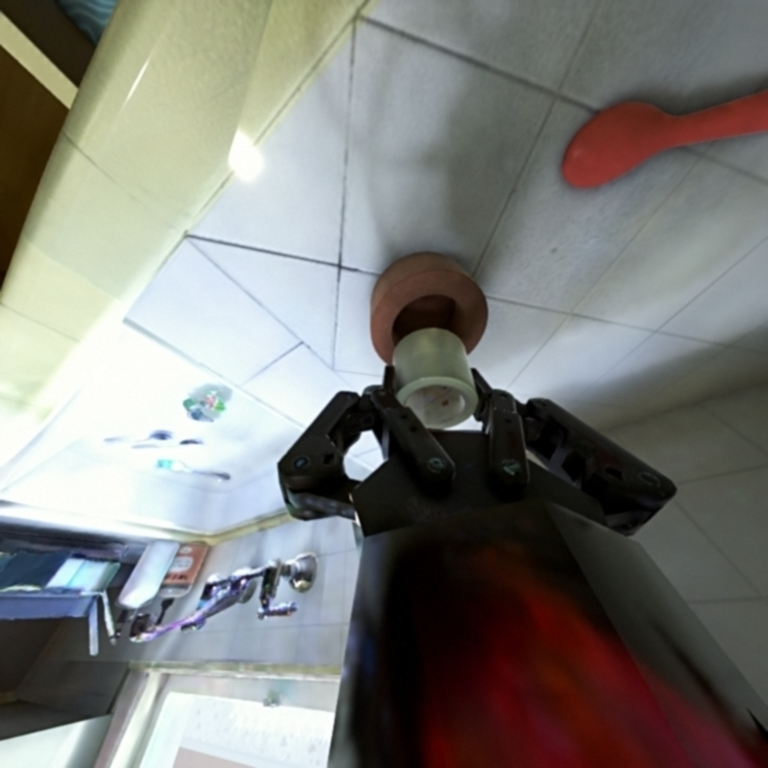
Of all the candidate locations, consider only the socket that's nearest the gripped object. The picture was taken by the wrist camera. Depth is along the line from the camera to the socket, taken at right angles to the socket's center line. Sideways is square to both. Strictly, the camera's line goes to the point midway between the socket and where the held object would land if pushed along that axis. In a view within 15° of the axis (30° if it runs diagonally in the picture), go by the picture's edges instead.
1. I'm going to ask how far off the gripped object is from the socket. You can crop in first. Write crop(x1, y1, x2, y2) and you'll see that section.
crop(340, 230, 530, 420)
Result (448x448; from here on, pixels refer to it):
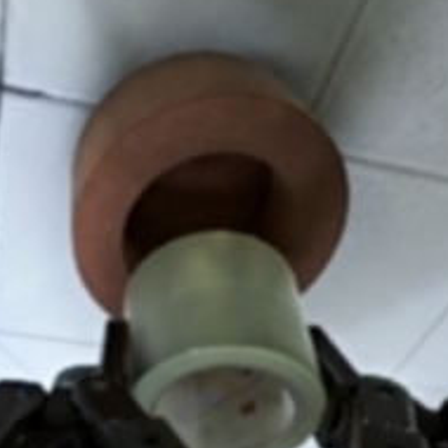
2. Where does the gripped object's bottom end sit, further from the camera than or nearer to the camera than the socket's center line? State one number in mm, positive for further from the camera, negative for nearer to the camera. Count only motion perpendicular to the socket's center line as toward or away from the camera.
17
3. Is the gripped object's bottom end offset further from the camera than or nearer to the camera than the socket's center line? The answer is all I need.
further
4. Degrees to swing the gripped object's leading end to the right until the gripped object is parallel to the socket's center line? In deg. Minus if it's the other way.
-7
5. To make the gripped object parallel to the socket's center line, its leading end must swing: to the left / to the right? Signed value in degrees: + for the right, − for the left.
-7
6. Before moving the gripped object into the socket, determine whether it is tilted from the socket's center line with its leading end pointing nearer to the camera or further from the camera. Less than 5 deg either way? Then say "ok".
ok
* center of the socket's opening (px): [208, 239]
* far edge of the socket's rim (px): [229, 303]
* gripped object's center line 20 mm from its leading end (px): [213, 345]
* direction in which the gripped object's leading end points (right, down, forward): [0.05, -0.73, 0.68]
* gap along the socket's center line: 10 mm
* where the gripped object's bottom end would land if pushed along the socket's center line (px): [202, 286]
